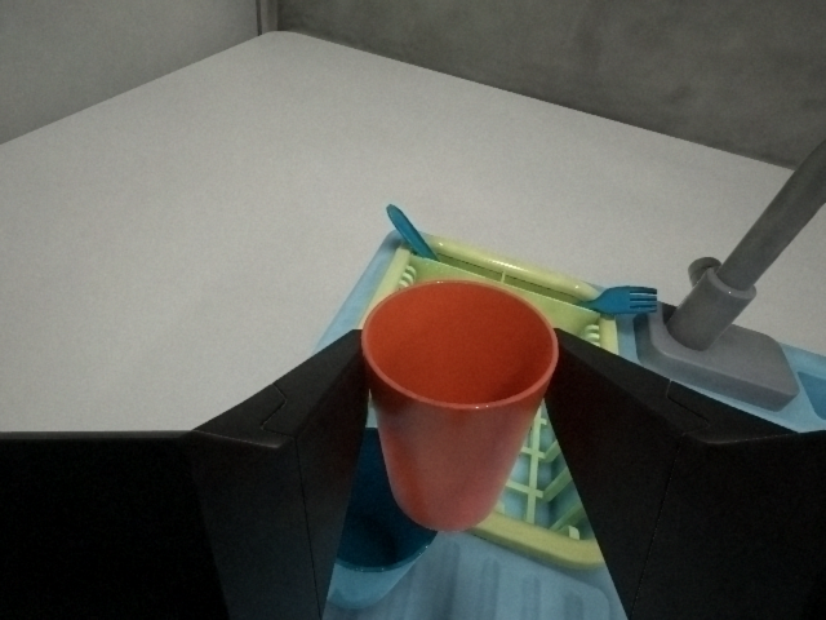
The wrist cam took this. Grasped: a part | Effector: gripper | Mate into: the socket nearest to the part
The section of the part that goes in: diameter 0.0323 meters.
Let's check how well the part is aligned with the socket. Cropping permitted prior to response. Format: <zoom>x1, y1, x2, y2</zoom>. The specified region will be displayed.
<zoom>200, 120, 700, 620</zoom>
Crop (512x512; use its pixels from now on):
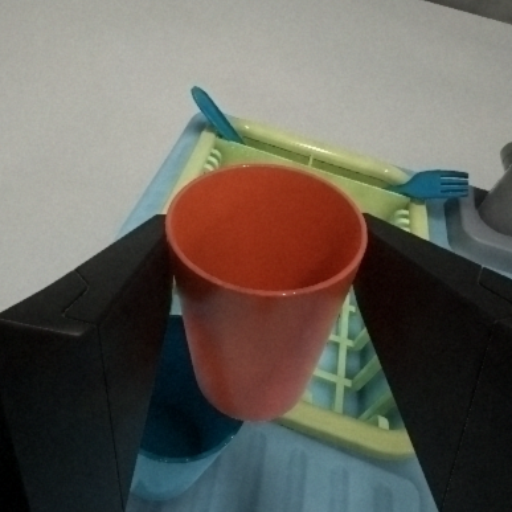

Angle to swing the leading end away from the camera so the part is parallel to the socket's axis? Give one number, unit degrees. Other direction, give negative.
3

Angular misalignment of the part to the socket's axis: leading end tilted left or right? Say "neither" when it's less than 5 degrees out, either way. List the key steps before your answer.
Leading end at x=251, y=367
50 mm back along its center line: x=264, y=229
If it were straight, that would be at x=305, y=250
The difference has a component of 45.9 px left
At about 4.95 px/mm, that's 45.9 / 4.95 = 9.3 mm
Its back end leans asin(9.3 / 50) = 11° that way, so its leading end points right
=> Right

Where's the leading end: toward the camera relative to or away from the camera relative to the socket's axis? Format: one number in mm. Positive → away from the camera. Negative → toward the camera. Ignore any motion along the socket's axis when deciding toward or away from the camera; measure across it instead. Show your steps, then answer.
Leading end at x=251, y=367, socket at x=177, y=380
Gap along the axis ≈ 5.4 mm
Pushed straight in, it lands at x=247, y=376
Its miss has a component of 30.1 px away from the camera
Scale that way ≈ 3.45 px/mm
Offset = 30.1 / 3.45 = 8.7 mm
=> 8.7
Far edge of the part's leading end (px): x=265, y=323
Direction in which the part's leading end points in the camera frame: [-0.01, 0.79, 0.61]
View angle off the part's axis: 33 degrees
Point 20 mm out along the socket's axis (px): x=186, y=343
